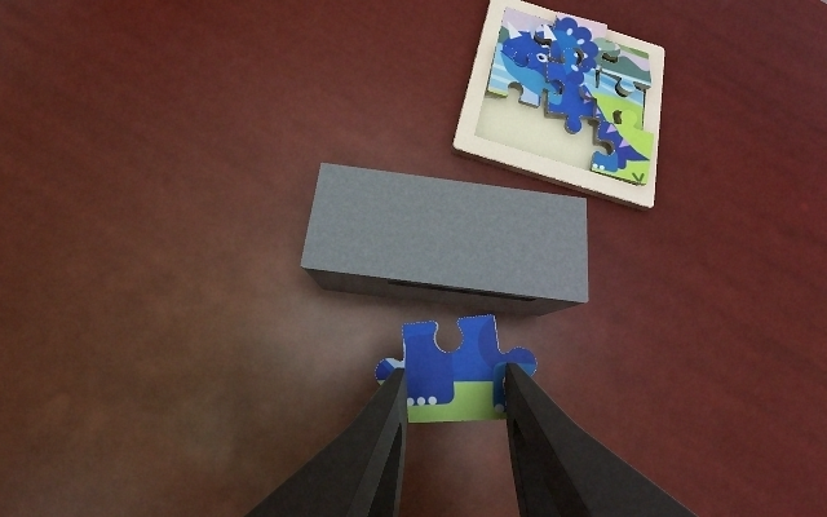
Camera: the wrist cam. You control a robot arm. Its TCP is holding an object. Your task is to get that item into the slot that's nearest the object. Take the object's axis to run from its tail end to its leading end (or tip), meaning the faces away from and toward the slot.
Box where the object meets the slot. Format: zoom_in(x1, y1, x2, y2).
zoom_in(340, 197, 660, 517)
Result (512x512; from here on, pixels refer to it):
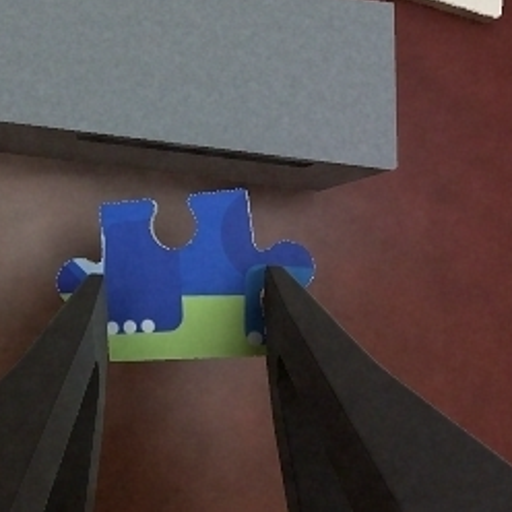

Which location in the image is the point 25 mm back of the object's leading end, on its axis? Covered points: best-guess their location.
x=184, y=332

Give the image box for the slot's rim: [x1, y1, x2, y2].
[76, 134, 315, 168]

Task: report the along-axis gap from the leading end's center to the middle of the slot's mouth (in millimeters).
12.3 mm

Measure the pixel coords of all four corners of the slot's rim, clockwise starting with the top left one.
x=76, y=134, x=315, y=163, x=304, y=168, x=76, y=139

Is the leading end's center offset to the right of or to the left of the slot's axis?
left

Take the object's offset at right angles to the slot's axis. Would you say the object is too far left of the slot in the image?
Yes

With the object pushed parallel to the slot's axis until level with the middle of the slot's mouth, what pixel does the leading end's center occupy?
x=176, y=136

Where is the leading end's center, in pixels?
x=171, y=197

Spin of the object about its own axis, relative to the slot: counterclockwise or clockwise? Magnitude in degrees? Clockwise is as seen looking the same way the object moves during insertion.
counterclockwise, 21°

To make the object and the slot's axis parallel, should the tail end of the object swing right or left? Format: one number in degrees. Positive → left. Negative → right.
+10

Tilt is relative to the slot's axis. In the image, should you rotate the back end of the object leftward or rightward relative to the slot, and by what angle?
Leftward, 10°

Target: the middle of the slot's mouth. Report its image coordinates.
x=194, y=151

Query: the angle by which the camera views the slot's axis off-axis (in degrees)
78°

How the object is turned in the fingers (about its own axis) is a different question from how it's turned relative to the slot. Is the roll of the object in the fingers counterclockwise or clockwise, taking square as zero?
counterclockwise

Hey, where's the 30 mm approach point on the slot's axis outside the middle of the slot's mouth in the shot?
x=183, y=291

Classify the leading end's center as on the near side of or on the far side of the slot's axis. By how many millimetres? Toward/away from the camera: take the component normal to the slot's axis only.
Hard to tell from this view: probably between 21.0 mm to the near side and 11.0 mm to the near side. A closer look or another angle would help.
